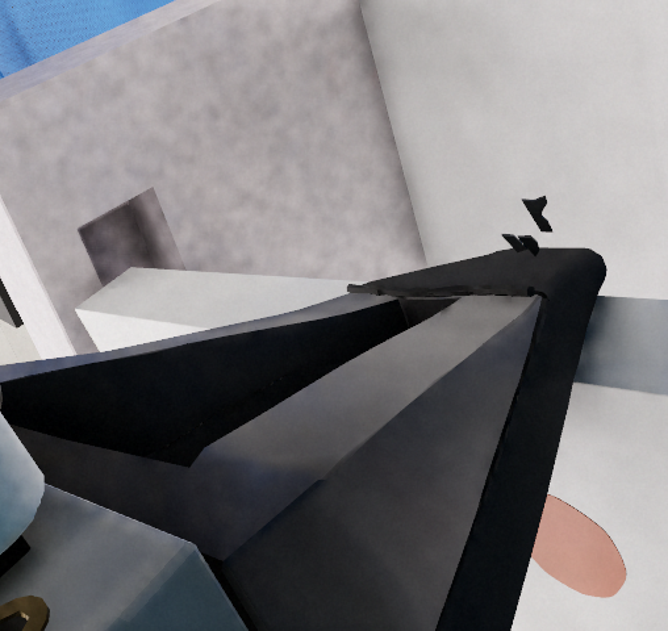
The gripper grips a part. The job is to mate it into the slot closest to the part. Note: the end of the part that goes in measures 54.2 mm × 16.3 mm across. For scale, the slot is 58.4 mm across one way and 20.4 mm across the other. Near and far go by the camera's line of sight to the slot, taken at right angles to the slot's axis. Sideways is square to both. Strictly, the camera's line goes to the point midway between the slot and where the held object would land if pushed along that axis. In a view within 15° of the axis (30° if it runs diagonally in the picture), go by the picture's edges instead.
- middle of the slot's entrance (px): [162, 319]
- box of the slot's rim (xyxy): [76, 186, 236, 441]
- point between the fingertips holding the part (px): [640, 458]
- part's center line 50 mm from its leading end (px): [304, 423]
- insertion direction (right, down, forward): [-0.57, -0.21, 0.80]
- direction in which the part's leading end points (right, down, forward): [-0.60, -0.07, 0.79]
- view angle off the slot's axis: 32°
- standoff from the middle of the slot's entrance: 7.6 mm
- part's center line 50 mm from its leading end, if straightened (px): [295, 459]
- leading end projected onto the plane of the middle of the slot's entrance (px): [143, 378]

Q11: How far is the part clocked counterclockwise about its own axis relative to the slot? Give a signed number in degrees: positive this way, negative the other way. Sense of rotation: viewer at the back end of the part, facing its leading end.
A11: +4

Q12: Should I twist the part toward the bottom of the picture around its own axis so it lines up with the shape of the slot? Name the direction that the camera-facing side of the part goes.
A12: no

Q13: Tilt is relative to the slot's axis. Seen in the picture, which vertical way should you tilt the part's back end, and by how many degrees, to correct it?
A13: Down, 8°

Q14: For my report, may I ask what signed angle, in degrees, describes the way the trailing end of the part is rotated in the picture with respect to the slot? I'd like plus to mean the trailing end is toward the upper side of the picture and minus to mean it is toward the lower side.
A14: +8°

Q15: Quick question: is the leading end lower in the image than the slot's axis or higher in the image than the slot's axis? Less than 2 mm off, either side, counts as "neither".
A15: lower

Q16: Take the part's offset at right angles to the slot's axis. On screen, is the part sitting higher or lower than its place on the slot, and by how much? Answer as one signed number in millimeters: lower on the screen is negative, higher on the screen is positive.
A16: -14.3 mm
